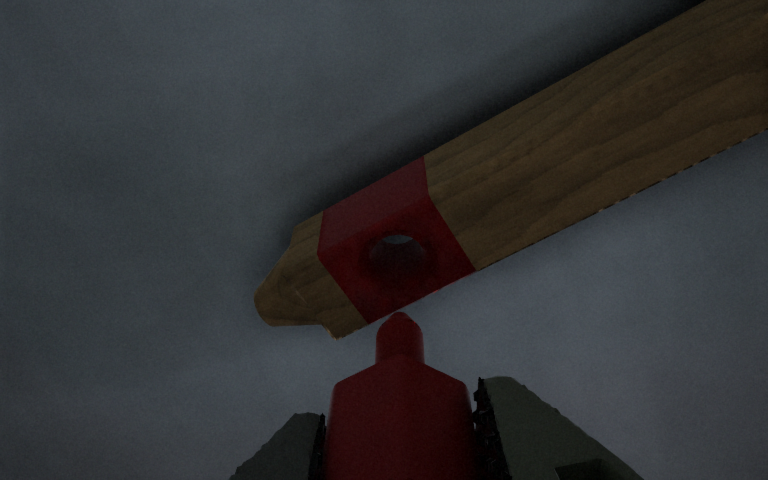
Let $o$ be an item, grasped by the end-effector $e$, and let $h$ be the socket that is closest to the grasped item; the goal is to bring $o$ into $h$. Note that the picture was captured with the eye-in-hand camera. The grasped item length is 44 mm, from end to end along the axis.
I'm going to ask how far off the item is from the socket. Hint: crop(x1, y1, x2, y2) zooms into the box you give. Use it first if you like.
crop(170, 120, 530, 480)
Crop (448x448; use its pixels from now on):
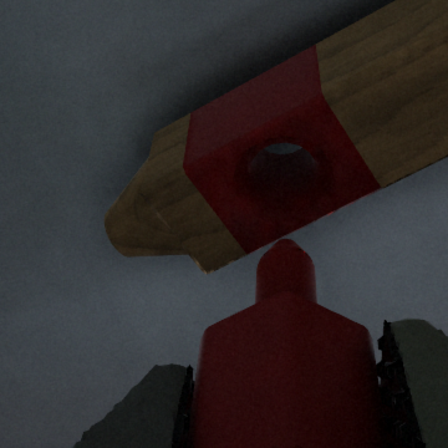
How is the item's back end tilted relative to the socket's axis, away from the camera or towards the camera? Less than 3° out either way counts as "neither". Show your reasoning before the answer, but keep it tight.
If it were straight, the item would be seen about 36° from end-on
It's seen about 32° from end-on
Its back end leans 36 - 32 = 4° towards the camera, so its leading end points away from the camera
Answer: towards
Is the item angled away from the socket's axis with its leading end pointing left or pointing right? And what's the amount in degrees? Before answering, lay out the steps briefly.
Leading end at (285, 248)
30 mm back along its center line: (286, 419)
If it were straight, that would be at (292, 437)
The difference has a component of 4.9 px left
At about 10.6 px/mm, that's 4.9 / 10.6 = 0.5 mm
Its back end leans asin(0.5 / 30) = 1° that way, so its leading end points right
Answer: 1° right
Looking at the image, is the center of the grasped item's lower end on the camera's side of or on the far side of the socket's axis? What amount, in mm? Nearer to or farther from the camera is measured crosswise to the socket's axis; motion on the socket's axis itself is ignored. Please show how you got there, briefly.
Leading end at (285, 248), socket at (283, 180)
Gap along the axis ≈ 5.0 mm
Pushed straight in, it lands at (284, 225)
Its miss has a component of 44.7 px away from the camera
Scale that way ≈ 6.55 px/mm
Offset = 44.7 / 6.55 = 6.8 mm
Answer: 6.8 mm to the far side
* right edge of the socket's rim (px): (330, 178)
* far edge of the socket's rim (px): (285, 218)
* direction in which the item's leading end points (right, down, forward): [0.02, -0.43, 0.90]
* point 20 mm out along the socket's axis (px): (287, 280)
